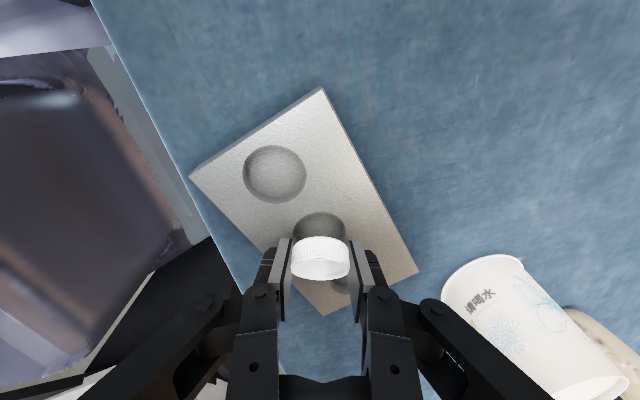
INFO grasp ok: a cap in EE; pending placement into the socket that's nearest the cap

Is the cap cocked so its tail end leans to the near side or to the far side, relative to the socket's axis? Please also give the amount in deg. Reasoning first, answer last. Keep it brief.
If it were straight, the cap would be seen about 40° from end-on
It's seen about 64° from end-on
Its tail end leans 64 - 40 = 24° to the far side, so its leading end points to the near side
=> Far side, 24 deg
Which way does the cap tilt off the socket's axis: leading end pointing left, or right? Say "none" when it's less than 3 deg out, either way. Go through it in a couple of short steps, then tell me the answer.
Leading end at (320, 247)
10 mm back along its center line: (320, 264)
If it were straight, that would be at (322, 260)
The difference has a component of 2.7 px left
At about 1.86 px/mm, that's 2.7 / 1.86 = 1.5 mm
Its tail end leans asin(1.5 / 10) = 9° that way, so its leading end points right
=> Right
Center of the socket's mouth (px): (319, 234)
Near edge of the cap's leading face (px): (316, 234)
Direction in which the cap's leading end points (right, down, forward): [0.01, -0.80, 0.60]
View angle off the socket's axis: 37 deg
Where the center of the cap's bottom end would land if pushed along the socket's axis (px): (318, 234)
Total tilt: 25 deg
